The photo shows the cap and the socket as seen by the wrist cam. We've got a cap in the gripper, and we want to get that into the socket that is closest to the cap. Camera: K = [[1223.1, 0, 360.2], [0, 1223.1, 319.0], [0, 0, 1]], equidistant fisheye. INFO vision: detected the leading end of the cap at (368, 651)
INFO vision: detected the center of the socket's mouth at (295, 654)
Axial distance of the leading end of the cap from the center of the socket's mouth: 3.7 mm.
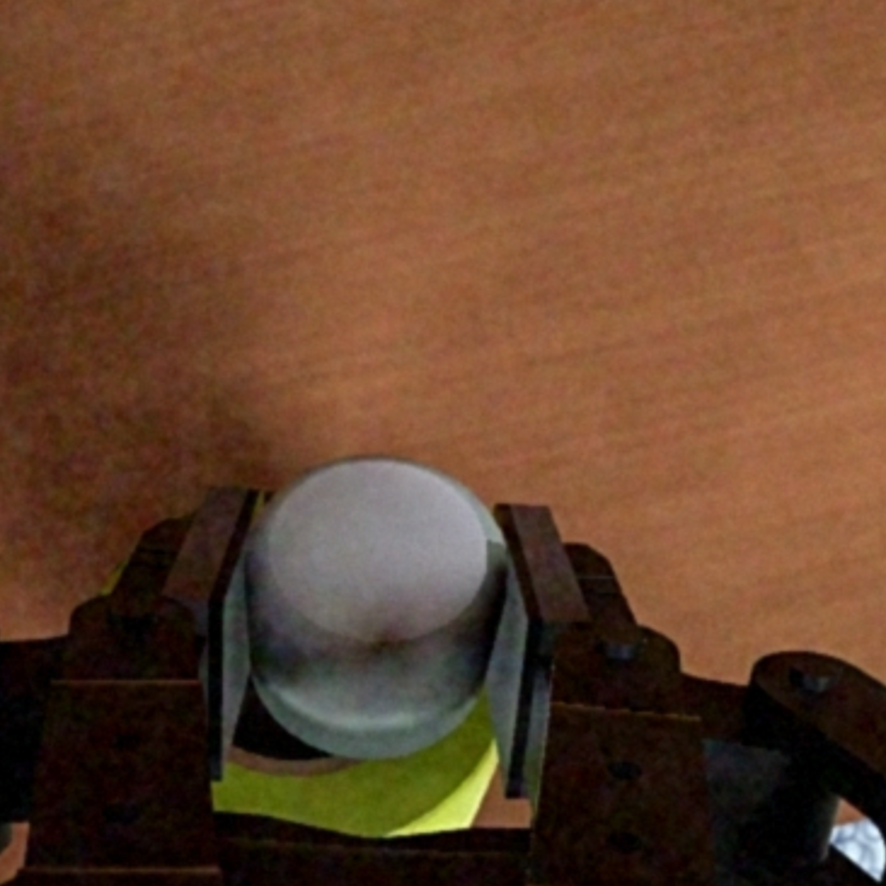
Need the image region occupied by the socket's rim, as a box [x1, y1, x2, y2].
[176, 559, 414, 760]
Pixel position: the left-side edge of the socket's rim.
(176, 645)
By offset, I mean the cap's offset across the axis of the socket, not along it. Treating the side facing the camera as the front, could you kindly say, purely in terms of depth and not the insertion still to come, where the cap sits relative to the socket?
In front of it
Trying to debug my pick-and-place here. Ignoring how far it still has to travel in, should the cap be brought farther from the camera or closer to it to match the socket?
Farther
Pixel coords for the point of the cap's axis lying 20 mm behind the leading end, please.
(376, 566)
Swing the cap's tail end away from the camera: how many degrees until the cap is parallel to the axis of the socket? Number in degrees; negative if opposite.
2
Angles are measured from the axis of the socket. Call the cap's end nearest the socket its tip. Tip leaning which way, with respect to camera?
Away from the camera.
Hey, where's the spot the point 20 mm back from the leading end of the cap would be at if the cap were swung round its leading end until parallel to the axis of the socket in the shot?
(378, 562)
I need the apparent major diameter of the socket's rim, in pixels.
238 px
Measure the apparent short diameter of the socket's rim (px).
200 px
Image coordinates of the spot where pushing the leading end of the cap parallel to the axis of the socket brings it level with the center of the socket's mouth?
(366, 666)
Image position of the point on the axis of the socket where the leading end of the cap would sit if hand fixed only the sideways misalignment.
(295, 640)
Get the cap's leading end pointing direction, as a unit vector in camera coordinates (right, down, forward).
[-0.04, 0.71, 0.70]
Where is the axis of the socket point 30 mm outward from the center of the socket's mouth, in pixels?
(298, 517)
